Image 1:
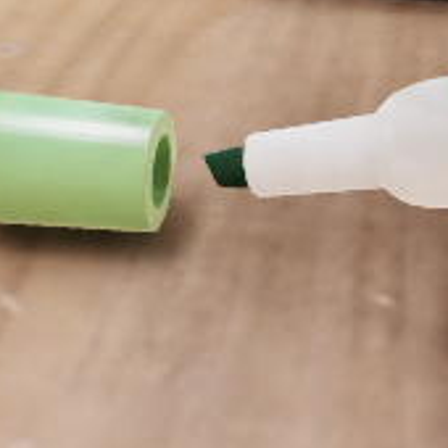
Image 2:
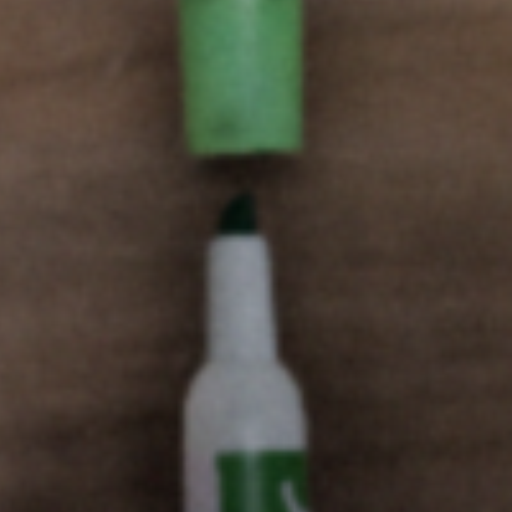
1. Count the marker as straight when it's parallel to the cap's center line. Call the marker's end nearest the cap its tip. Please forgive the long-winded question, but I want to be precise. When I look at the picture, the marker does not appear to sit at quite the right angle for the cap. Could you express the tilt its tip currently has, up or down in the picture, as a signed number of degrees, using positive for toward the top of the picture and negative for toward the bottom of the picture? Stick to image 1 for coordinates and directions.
-12°
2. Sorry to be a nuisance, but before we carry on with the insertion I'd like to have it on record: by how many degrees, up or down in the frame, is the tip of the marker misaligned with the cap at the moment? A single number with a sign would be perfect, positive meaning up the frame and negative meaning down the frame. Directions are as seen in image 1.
-12°
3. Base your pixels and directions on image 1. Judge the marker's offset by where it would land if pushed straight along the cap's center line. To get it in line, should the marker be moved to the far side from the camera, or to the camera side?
To the far side from the camera, 1.6 mm.
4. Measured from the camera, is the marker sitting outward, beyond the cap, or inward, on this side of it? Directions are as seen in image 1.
Inward
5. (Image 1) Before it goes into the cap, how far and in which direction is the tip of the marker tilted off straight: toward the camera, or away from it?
8° away from the camera
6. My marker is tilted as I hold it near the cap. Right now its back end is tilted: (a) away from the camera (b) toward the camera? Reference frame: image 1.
b
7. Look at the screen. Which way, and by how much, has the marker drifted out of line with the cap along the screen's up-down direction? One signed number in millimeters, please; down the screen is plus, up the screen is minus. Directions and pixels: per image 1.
-1.2 mm
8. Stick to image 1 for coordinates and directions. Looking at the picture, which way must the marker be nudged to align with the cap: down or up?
Down
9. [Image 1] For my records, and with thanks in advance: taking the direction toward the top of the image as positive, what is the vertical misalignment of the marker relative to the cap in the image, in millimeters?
+1.2 mm
